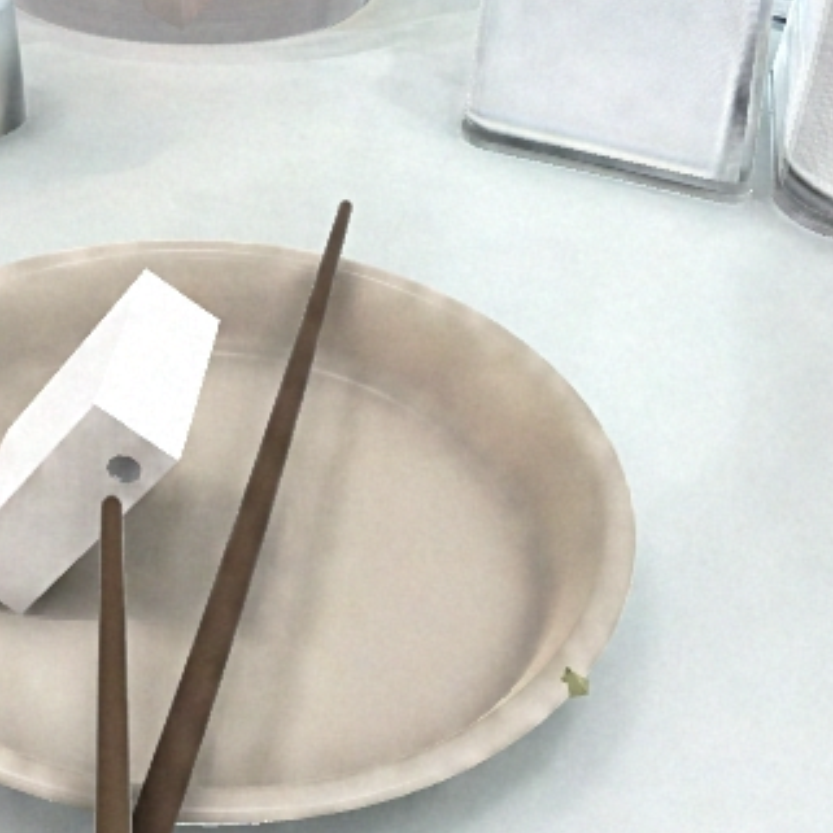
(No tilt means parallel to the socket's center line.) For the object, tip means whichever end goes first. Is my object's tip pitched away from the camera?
No.
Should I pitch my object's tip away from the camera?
Yes.
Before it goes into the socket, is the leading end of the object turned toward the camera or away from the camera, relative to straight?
toward
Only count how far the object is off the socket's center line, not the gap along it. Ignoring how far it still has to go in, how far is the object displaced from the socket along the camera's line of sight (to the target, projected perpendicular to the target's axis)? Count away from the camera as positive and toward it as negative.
-3 mm
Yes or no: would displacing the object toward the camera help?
No
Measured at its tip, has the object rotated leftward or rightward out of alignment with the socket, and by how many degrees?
Leftward, 14°
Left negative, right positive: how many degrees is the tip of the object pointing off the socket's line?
-14°
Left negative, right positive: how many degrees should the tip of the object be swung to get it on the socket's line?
14°
